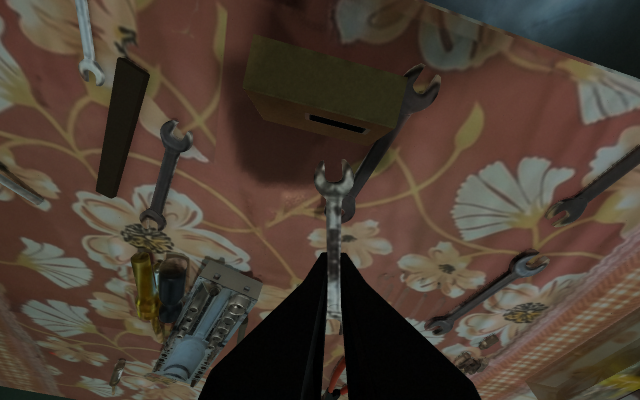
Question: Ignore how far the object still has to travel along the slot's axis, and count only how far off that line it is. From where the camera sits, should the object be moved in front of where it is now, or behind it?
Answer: in front
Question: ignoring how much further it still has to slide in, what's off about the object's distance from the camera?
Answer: it's too far
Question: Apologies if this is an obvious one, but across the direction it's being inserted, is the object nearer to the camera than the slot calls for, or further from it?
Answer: further
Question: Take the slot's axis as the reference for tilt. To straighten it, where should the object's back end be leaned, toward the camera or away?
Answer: It should be leaned toward the camera.
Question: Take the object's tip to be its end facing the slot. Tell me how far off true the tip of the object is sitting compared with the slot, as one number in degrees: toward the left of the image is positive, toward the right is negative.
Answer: 13°
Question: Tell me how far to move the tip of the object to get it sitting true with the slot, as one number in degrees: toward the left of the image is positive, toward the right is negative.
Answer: -13°
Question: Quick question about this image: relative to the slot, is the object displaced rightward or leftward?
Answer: It's displaced rightward.
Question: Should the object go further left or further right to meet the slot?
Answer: left
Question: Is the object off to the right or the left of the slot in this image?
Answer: The right
